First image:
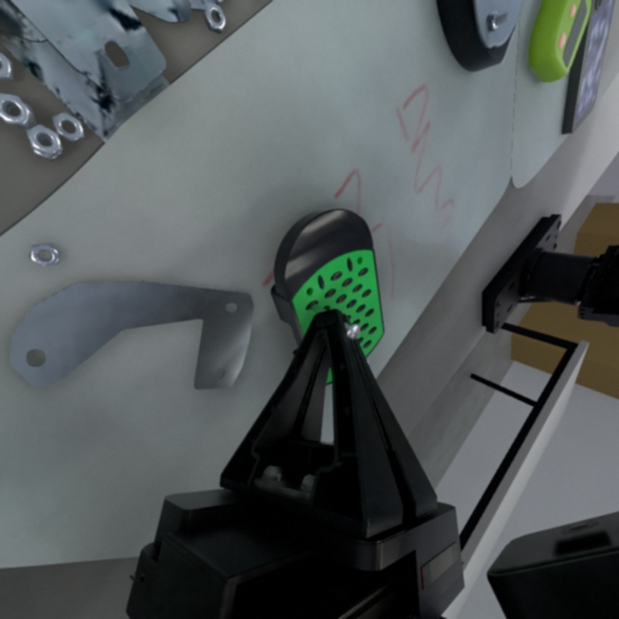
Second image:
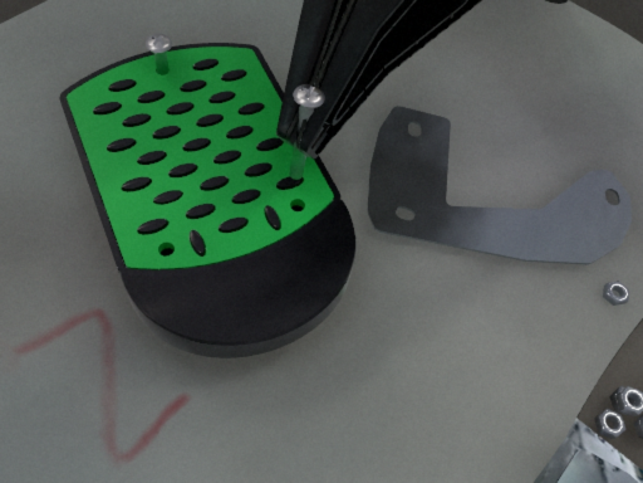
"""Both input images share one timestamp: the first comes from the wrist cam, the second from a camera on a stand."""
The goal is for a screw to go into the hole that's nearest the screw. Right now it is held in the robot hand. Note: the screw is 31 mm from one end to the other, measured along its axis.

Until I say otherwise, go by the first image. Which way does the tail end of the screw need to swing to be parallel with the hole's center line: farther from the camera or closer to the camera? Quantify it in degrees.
farther, 1°
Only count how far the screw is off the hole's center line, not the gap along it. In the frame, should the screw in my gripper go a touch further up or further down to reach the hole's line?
up
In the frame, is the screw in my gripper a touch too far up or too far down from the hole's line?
down
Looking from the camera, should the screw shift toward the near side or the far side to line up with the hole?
Near side
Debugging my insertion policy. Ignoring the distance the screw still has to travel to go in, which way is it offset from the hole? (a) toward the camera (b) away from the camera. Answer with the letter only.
b
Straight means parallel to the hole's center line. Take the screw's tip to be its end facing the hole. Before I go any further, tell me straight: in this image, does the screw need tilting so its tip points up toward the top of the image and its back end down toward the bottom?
No
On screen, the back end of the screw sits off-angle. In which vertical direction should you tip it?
Up
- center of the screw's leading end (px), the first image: (315, 307)
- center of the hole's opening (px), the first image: (309, 291)
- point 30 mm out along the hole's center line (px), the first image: (351, 308)
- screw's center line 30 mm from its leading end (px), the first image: (353, 332)
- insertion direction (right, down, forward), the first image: [-0.61, -0.29, 0.74]
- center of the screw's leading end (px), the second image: (296, 174)
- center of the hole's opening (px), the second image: (297, 205)
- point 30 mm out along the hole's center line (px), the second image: (305, 136)
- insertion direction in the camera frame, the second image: [-0.09, 0.51, 0.86]
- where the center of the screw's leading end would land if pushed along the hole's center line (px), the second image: (295, 183)
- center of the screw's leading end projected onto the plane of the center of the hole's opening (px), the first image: (309, 305)
